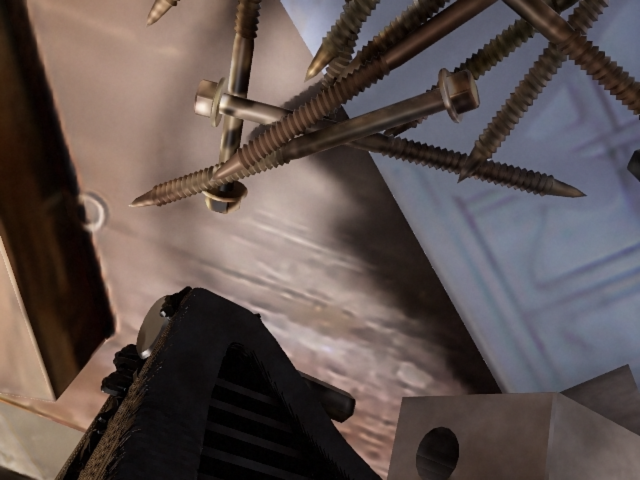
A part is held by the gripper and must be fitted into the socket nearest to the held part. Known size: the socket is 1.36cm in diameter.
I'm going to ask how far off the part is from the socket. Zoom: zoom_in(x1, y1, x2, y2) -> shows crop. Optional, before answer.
zoom_in(240, 230, 490, 480)
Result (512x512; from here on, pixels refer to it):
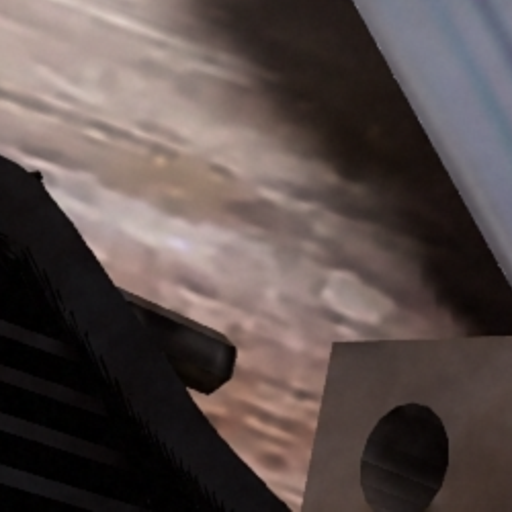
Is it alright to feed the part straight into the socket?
Not yet. Swing the part's back end 2° toward the camera, pivoting on its leading end. Move the part 0.19 cm down in the image and 0.17 cm away from the camera. Then slide it straight in.
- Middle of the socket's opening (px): (403, 461)
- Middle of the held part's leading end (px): (221, 366)
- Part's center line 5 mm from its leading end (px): (184, 350)
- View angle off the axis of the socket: 45°
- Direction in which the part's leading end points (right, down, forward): [0.77, 0.43, 0.46]
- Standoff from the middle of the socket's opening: 3.02 cm
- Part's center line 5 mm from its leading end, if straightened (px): (185, 351)
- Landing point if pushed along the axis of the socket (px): (418, 449)
